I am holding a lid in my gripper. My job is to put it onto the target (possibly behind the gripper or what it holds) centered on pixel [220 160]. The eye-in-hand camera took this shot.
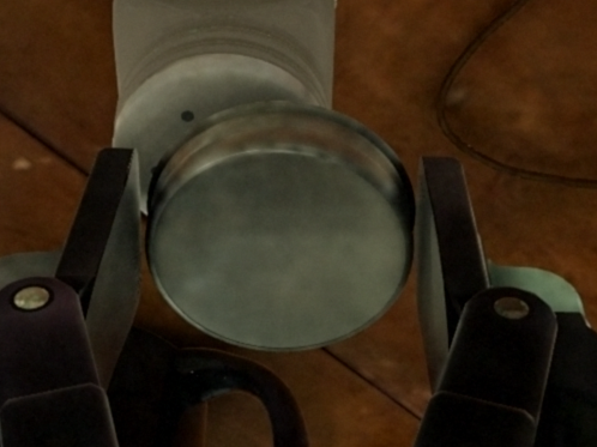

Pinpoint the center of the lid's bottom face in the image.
(280, 211)
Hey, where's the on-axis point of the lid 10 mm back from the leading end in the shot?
(278, 250)
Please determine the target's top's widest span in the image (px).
219
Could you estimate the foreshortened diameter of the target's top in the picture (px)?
172
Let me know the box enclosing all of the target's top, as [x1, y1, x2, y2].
[111, 69, 330, 242]
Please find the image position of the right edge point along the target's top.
(330, 163)
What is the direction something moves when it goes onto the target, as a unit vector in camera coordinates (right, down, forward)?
[0.01, -0.56, 0.83]
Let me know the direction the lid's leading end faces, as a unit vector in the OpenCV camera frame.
[0.04, -0.52, 0.85]
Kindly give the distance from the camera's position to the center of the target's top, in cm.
20.3 cm
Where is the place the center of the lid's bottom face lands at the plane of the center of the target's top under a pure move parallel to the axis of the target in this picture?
(280, 155)
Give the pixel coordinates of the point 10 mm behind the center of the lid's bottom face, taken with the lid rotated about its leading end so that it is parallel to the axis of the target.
(280, 252)
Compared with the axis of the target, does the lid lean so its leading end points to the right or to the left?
right
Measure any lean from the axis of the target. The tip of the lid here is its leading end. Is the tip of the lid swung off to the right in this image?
Yes.
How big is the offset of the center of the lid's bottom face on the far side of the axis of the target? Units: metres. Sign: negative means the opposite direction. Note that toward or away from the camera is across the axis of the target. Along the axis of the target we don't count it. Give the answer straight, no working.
-0.0015
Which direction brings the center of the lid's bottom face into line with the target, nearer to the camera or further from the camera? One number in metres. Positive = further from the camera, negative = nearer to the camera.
0.0015
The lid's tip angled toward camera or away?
away
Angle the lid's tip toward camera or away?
toward
